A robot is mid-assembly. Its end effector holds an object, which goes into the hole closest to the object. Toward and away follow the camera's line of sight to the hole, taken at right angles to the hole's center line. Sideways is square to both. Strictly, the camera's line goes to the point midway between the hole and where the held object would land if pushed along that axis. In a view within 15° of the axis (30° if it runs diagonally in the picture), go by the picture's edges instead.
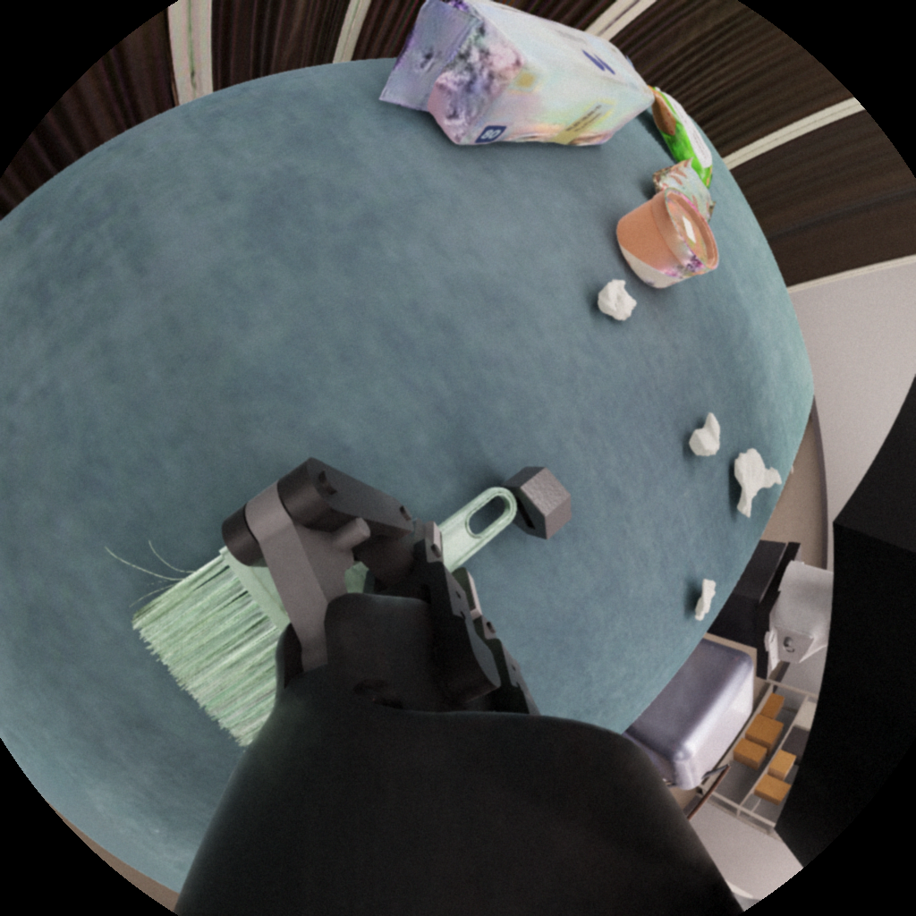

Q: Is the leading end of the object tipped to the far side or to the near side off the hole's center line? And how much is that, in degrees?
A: far side, 1°

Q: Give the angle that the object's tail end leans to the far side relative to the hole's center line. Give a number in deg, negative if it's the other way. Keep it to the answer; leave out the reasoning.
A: -1

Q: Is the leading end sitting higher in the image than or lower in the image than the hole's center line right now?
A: higher

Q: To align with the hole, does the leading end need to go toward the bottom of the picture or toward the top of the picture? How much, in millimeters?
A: down, 11.0 mm

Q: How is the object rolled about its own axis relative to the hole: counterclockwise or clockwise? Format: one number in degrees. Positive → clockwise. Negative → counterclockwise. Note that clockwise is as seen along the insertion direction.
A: -2

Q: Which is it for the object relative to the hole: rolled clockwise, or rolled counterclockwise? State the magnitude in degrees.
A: counterclockwise, 2°

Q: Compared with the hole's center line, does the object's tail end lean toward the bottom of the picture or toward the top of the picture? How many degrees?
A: down, 1°

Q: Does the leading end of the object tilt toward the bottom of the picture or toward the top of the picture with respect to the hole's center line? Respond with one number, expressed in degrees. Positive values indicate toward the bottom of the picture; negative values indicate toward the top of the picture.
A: -1
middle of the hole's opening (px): (523, 512)
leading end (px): (511, 495)
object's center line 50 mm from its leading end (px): (435, 556)
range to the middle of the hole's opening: 19.6 cm
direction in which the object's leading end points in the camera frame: [0.76, -0.54, 0.36]
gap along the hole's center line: 1.6 mm
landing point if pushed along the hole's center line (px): (513, 494)
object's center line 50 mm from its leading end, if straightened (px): (433, 554)
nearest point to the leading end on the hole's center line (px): (521, 514)
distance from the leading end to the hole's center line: 12.1 mm
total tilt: 2°
